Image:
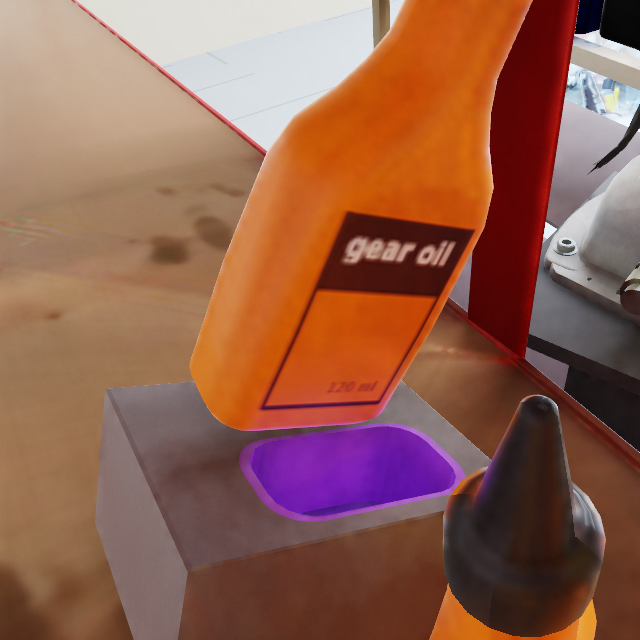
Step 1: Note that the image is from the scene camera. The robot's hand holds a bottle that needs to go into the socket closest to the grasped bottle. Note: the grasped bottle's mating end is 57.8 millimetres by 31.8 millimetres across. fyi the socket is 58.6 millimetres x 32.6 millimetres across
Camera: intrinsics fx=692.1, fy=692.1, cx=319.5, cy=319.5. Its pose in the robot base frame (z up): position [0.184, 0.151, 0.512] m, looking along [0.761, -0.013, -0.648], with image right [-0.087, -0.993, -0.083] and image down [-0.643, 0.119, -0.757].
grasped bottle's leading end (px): (286, 394)
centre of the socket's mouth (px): (355, 466)
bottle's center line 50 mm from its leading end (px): (355, 245)
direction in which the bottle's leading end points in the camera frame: [-0.36, 0.79, 0.50]
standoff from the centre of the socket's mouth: 13.2 mm
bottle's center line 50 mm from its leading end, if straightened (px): (319, 225)
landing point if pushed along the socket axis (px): (278, 433)
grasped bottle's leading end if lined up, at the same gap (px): (365, 426)

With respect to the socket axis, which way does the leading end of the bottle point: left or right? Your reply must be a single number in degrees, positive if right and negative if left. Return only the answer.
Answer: -12

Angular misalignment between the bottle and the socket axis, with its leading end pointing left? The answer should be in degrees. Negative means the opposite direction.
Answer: 12

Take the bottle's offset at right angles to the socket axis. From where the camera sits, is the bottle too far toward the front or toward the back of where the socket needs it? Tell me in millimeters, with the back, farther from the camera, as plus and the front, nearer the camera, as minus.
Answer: +7.4 mm

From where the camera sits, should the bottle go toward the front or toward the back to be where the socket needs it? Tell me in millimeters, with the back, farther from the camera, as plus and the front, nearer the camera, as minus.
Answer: -7.4 mm

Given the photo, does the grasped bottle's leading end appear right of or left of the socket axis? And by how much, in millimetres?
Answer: left, 23.3 mm

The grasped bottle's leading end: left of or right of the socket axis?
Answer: left

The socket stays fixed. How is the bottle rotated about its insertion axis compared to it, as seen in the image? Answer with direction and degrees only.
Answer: counterclockwise 2 degrees

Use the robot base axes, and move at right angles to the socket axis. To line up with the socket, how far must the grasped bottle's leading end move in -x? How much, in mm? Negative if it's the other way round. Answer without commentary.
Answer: 12.7

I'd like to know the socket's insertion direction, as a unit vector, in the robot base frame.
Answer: [-0.27, 0.29, -0.92]

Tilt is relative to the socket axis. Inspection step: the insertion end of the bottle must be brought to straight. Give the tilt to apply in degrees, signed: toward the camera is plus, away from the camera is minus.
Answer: 7°

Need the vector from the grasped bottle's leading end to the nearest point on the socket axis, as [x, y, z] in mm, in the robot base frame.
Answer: [-12.7, -20.7, -2.8]
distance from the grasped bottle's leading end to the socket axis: 24.5 mm
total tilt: 14 degrees
